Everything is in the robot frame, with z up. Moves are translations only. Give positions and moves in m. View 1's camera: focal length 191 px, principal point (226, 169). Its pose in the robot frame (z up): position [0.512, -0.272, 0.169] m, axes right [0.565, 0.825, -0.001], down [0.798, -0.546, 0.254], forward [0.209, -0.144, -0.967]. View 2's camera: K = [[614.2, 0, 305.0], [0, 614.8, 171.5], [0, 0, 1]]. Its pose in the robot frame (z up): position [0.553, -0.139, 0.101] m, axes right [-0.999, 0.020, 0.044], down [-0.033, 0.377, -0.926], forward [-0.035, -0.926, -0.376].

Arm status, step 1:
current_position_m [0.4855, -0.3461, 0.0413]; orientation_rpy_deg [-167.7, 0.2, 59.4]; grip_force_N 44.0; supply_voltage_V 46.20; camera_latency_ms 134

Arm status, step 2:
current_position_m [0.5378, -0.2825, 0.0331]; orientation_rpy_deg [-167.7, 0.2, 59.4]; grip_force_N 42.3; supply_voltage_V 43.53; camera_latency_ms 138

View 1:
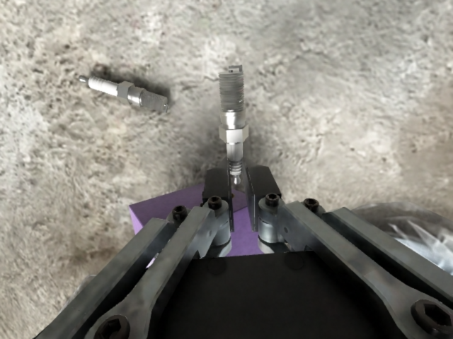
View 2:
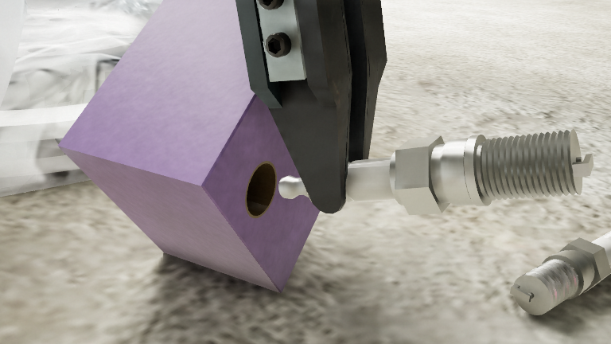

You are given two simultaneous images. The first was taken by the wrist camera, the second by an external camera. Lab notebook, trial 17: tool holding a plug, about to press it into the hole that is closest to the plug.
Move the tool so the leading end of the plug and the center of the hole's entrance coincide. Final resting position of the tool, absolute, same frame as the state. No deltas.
[0.5446, -0.2984, 0.0253]
